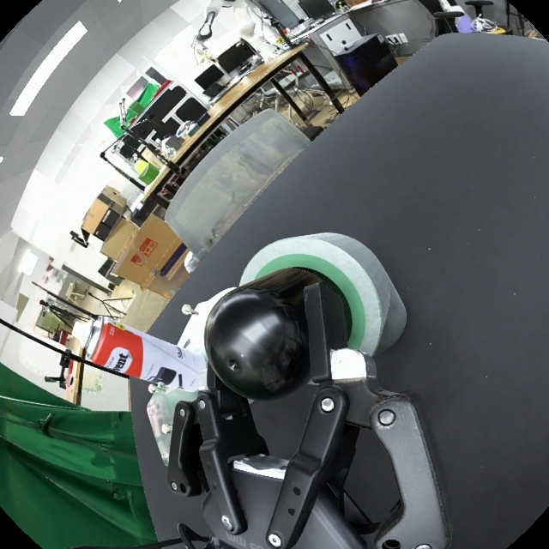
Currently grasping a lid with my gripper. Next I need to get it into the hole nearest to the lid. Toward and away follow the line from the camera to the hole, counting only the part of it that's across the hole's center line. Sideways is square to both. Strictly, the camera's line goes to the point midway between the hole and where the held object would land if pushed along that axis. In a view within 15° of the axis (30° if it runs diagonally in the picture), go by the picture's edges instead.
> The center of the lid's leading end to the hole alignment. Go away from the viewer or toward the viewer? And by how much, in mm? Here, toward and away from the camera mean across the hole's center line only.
0.7 mm toward
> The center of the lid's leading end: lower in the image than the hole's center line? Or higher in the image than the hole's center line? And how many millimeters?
3.1 mm higher
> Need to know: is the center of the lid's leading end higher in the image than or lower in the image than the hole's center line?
Higher
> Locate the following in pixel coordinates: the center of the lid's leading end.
[294, 316]
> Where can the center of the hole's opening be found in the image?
[300, 318]
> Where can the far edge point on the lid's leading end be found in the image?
[265, 340]
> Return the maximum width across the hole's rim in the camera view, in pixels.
103
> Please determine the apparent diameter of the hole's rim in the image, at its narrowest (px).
88
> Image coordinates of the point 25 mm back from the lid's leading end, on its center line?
[271, 335]
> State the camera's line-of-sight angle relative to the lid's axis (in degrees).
33
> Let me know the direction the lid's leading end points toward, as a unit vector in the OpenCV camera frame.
[0.49, -0.20, 0.85]
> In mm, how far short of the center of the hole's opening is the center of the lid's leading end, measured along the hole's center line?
3.0 mm
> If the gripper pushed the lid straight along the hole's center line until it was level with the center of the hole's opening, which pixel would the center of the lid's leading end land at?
[296, 314]
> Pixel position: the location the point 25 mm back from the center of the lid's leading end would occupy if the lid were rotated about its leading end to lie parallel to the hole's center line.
[270, 335]
